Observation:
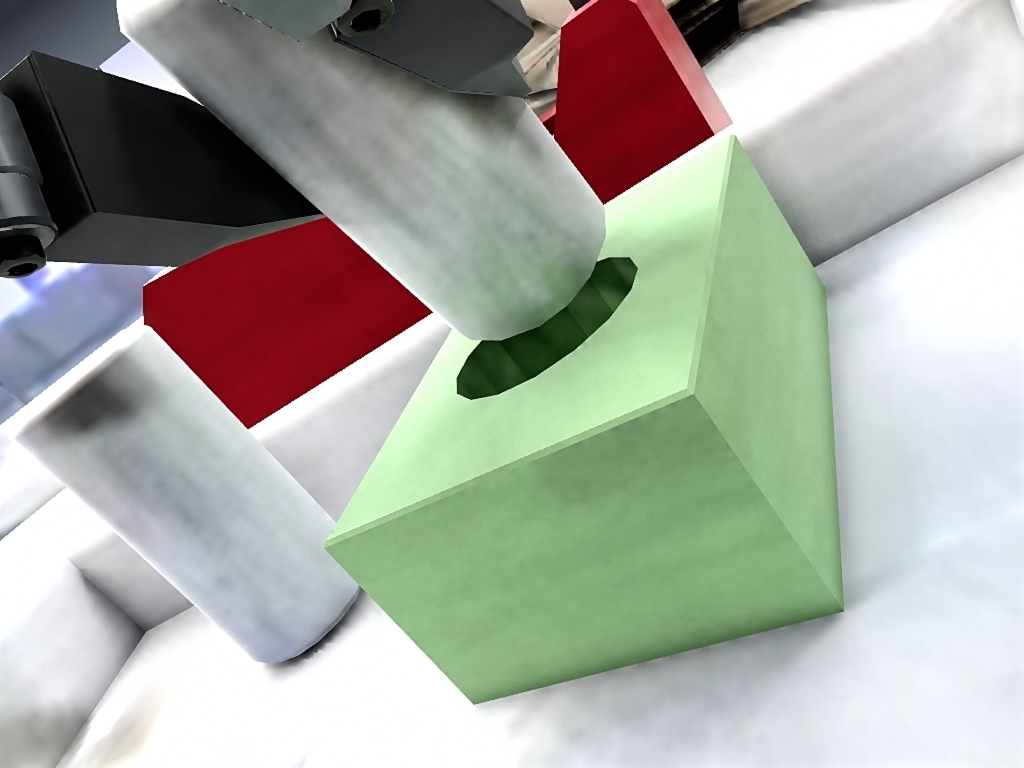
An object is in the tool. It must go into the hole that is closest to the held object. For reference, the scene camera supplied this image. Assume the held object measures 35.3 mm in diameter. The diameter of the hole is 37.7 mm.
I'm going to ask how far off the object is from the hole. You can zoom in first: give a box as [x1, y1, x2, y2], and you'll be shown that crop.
[200, 0, 830, 630]
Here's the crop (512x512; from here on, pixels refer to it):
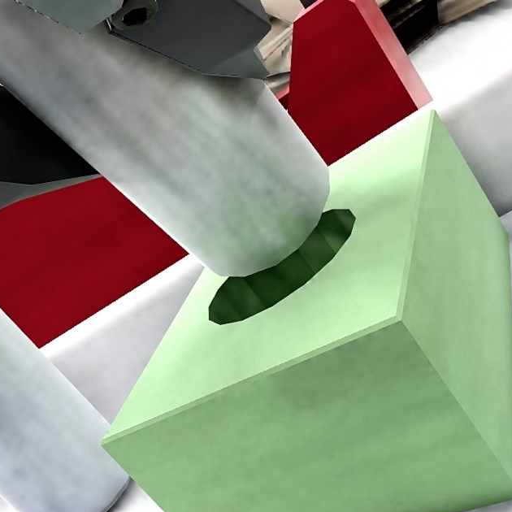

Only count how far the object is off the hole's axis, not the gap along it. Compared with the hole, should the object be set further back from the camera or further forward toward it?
Further forward

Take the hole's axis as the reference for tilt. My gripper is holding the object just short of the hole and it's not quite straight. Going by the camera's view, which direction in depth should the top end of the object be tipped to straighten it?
Away from the camera

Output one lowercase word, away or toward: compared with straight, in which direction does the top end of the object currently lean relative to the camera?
toward

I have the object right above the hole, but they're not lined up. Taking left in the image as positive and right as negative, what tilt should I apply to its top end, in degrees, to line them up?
-5°

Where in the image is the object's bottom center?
(265, 215)

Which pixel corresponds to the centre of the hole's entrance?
(279, 264)

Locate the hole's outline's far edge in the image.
(265, 243)

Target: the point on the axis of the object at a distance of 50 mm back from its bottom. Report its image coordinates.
(117, 54)

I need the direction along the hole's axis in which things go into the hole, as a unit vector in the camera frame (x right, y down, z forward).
[0.58, 0.74, 0.34]

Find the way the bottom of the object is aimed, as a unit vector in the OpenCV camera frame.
[0.54, 0.49, 0.69]

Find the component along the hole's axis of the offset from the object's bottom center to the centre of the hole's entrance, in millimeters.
7.4 mm

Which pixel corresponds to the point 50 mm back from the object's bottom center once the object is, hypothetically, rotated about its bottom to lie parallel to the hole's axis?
(124, 21)

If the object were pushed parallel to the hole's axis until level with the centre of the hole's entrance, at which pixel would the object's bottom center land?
(283, 240)
